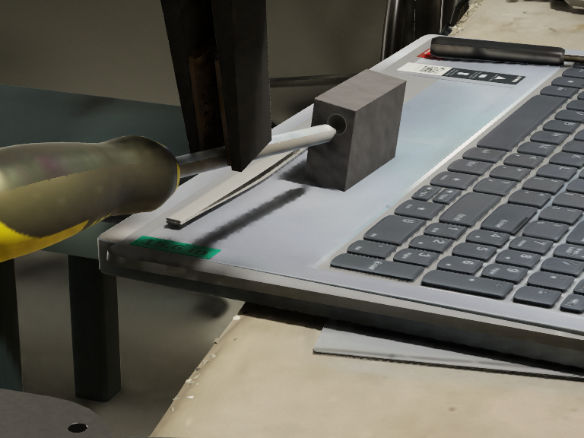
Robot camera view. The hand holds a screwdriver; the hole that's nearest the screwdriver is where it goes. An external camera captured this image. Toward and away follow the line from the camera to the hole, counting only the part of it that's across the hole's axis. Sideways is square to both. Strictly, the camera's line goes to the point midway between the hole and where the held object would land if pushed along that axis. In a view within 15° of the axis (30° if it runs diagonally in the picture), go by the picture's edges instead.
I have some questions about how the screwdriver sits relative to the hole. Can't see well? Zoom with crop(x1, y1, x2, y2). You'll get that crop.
crop(270, 80, 370, 180)
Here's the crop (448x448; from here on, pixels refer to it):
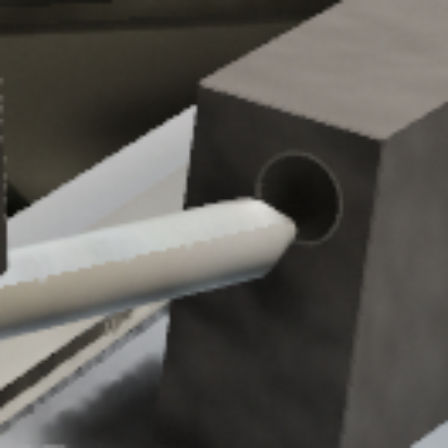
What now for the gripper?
Swing the screwdriver's tail end 8 degrees down in the image and 7 degrees away from the camera, pivoting on its leading end. Move the screwdriver 2.0 mm up in the image and 1.7 mm towards the camera. Then guide it straight in.
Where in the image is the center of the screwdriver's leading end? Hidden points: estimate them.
[287, 229]
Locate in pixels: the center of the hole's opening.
[298, 199]
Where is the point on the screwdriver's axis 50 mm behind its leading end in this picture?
[47, 285]
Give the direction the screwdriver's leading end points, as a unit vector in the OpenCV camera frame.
[0.46, -0.15, 0.88]
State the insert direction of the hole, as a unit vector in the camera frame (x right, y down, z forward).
[0.48, -0.32, 0.82]
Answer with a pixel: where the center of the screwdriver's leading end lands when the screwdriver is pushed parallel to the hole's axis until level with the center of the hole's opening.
[296, 224]
